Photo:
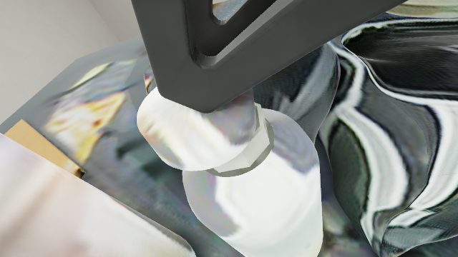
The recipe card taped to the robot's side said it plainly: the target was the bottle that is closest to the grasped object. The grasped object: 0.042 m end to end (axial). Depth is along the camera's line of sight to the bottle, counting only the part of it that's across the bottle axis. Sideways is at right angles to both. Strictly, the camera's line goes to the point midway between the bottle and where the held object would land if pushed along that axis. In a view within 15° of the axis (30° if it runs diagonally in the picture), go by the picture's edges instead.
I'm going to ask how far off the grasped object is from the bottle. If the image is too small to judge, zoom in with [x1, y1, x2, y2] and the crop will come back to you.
[90, 50, 290, 250]
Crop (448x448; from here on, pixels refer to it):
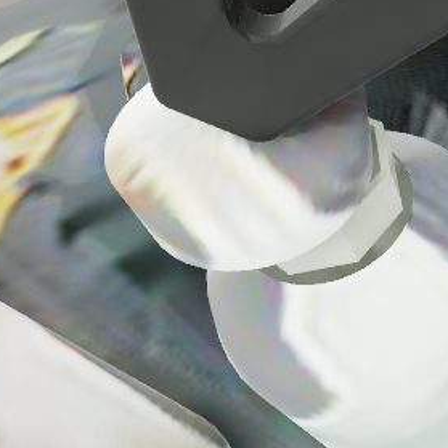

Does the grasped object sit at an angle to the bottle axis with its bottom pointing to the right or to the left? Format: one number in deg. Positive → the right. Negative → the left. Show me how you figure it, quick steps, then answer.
Bottom at [257, 171]
10 mm back along its center line: [238, 125]
If it were straight, that would be at [229, 126]
The difference has a component of 8.9 px to the right
At about 6.91 px/mm, that's 8.9 / 6.91 = 1.3 mm
Its tail end leans asin(1.3 / 10) = 7° that way, so its bottom points to the left
Answer: -7

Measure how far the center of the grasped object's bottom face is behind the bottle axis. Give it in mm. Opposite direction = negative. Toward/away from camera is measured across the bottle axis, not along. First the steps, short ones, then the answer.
Bottom at [257, 171], bottle at [303, 165]
Gap along the axis ≈ 5.8 mm
Pushed straight on, it lands at [271, 194]
Its miss has a component of 9.7 px toward the viewer
Scale that way ≈ 3.86 px/mm
Offset = 9.7 / 3.86 = 2.5 mm
Answer: -2.5

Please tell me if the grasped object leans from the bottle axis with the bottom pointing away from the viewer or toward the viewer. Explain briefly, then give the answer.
Bottom at [257, 171]
10 mm back along its center line: [238, 125]
If it were straight, that would be at [229, 126]
The difference has a component of 3.2 px toward the viewer
At about 3.77 px/mm, that's 3.2 / 3.77 = 0.8 mm
Its tail end leans asin(0.8 / 10) = 5° that way, so its bottom points away from the viewer
Answer: Away

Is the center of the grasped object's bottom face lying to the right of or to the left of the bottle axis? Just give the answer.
Left

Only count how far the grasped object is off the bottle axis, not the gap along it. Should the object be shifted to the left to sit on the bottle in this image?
No
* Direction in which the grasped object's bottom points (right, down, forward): [0.18, 0.66, 0.73]
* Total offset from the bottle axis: 7.6 mm
